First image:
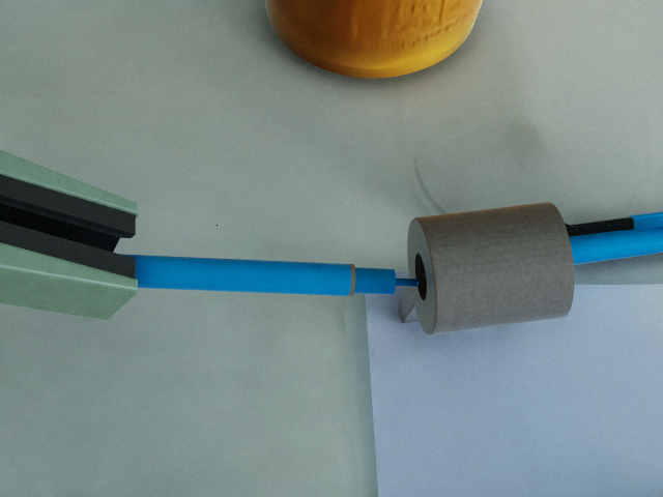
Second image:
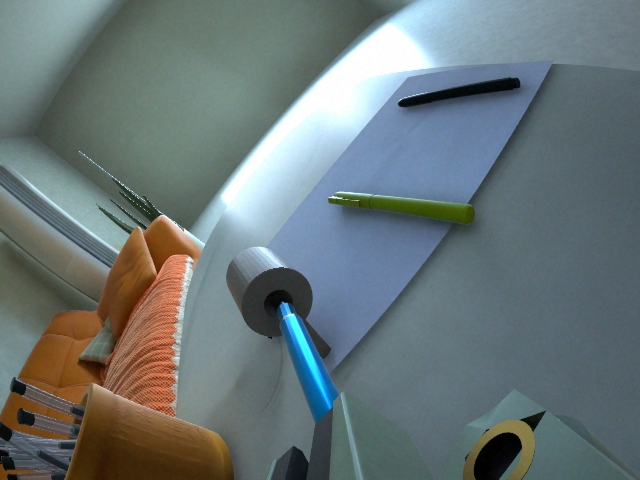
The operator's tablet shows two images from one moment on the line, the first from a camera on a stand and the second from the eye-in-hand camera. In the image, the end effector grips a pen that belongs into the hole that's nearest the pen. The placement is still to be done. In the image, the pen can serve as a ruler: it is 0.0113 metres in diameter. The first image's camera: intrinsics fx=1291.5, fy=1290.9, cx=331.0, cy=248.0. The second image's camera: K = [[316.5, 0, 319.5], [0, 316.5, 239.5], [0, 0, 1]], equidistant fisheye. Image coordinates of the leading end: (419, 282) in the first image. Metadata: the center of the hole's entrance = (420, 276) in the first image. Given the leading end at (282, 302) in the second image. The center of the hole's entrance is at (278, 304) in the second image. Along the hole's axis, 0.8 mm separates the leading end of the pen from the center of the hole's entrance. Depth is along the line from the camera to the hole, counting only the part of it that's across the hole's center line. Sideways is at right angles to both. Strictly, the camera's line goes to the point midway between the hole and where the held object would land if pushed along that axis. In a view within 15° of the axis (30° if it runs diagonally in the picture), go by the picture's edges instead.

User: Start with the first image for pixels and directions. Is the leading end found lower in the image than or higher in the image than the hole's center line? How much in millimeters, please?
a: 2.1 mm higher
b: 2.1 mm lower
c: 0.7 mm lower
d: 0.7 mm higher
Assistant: b

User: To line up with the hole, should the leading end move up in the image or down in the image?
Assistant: up

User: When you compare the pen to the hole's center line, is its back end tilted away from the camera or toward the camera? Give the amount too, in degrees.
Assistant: toward, 1°

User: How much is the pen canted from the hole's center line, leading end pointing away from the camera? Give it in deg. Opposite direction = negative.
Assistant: 1
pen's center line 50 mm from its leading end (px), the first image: (274, 277)
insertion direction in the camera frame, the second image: [-0.43, -0.21, 0.88]
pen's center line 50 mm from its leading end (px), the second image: (304, 356)
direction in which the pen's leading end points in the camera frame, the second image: [-0.28, -0.26, 0.92]
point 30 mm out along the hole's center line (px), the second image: (299, 329)
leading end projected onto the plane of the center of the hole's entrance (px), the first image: (421, 282)

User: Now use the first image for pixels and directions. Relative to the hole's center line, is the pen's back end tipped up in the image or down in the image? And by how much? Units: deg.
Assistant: up, 9°

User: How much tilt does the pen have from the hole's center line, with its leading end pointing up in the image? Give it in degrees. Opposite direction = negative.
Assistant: -9
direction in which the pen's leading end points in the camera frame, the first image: [0.99, 0.04, 0.16]
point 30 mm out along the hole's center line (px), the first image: (335, 287)
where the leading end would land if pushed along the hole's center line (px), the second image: (281, 302)
